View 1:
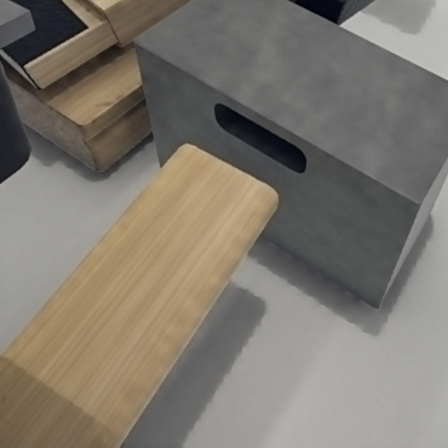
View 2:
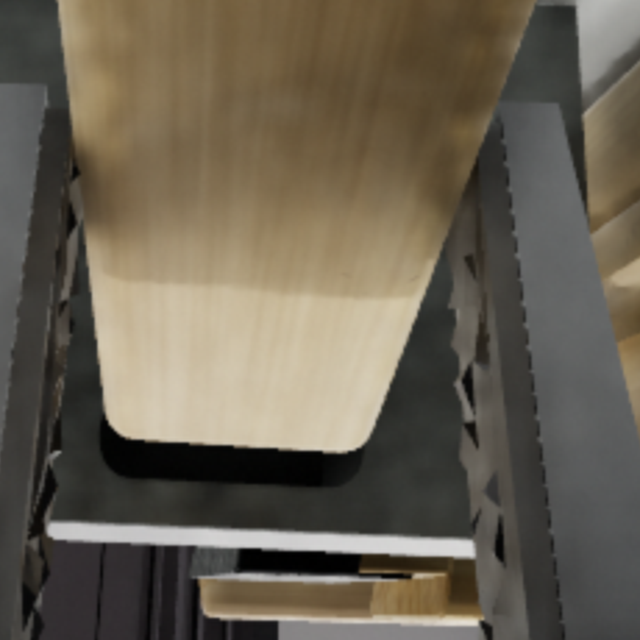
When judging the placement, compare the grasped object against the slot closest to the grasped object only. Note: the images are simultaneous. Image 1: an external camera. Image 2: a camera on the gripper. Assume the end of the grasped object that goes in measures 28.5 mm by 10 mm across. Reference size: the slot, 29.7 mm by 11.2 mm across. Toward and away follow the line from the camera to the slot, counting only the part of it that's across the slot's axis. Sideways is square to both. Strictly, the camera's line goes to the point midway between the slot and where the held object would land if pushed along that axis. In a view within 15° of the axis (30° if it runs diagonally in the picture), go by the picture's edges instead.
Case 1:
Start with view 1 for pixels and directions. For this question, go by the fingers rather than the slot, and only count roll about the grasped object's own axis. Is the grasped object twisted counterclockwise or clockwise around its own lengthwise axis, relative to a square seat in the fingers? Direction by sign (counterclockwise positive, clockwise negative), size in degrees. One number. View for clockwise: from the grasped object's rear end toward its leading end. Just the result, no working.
-2.0

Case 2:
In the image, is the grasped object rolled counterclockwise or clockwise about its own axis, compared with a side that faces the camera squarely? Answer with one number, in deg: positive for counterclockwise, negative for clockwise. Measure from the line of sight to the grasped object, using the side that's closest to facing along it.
20.3

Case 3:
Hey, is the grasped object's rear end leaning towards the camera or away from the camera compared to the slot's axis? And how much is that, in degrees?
away, 5.7 degrees

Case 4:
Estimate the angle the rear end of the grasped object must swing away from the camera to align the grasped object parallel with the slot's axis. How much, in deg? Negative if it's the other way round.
-5.7

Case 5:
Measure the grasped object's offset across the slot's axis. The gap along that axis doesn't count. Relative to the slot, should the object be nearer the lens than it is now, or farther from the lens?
Nearer

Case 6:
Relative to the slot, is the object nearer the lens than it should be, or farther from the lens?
Farther
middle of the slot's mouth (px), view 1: [259, 138]
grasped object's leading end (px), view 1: [232, 171]
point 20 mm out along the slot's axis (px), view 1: [205, 193]
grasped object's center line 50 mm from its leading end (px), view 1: [75, 379]
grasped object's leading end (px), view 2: [240, 400]
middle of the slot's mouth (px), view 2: [233, 427]
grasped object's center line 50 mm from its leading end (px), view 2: [260, 238]
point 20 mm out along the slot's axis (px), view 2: [250, 407]
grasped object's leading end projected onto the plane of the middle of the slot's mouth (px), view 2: [231, 411]
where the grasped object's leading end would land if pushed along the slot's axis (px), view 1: [260, 142]
